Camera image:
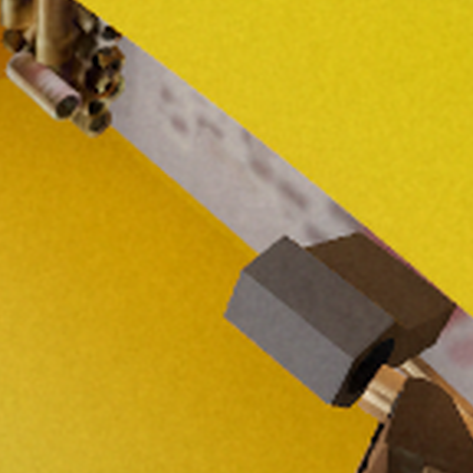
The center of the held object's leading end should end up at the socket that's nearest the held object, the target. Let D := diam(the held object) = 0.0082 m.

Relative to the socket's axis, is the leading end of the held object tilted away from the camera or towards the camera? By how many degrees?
towards, 12.1°
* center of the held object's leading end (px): (371, 385)
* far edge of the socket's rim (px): (378, 373)
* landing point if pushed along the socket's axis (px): (357, 374)
